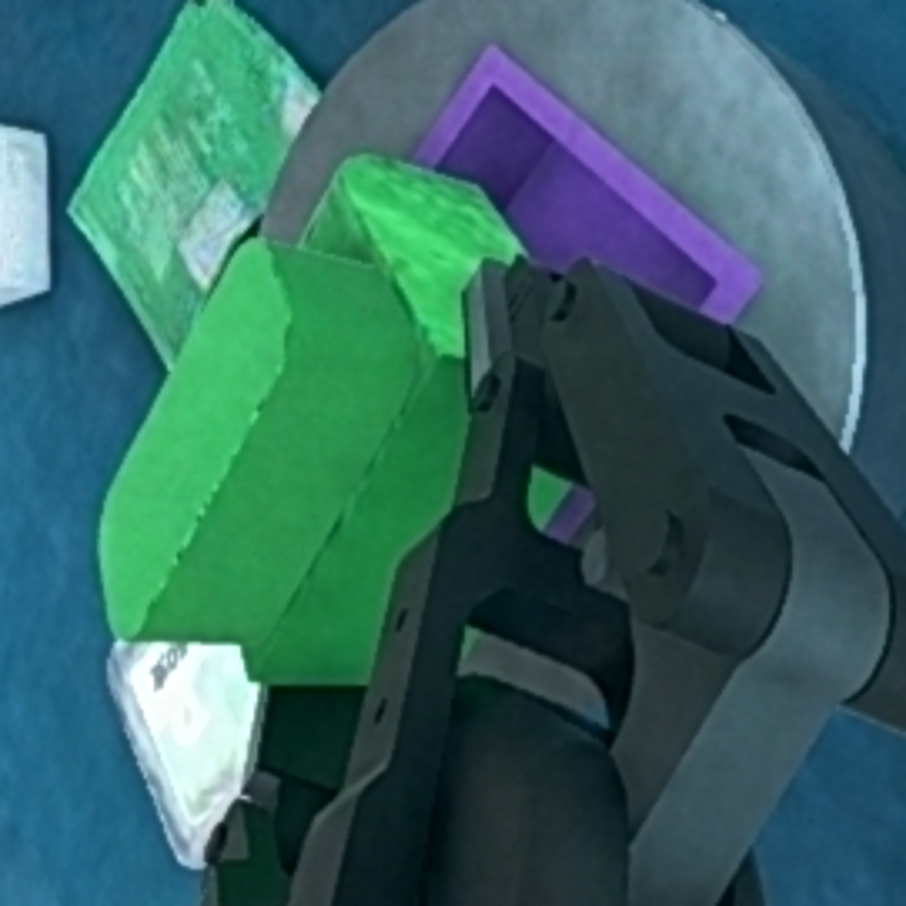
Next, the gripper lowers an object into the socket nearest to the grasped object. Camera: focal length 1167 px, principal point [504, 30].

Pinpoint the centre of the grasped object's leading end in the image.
[463, 413]
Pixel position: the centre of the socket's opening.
[503, 305]
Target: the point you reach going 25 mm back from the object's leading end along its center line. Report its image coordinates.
[349, 395]
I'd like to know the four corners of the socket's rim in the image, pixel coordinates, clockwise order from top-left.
[493, 82], [719, 282], [515, 557], [327, 323]
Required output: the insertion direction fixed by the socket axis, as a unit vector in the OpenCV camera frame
[0.54, 0.24, 0.81]
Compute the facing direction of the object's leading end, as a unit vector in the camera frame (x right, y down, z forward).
[0.78, 0.31, 0.54]
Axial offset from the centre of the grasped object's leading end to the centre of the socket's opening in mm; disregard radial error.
17 mm
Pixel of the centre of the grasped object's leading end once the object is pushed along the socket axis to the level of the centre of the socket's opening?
[511, 411]
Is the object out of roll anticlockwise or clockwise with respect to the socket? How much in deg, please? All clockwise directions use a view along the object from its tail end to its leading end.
Anticlockwise, 1 degree
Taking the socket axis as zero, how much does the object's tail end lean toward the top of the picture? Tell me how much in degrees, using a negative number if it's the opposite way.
8
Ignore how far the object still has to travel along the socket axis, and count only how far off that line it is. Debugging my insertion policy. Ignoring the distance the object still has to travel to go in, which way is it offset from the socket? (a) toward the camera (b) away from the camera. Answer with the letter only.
a
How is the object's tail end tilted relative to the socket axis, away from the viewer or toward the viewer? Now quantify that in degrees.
Away, 19 degrees
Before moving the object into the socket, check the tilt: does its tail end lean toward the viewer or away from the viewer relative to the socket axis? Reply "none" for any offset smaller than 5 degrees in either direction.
Away
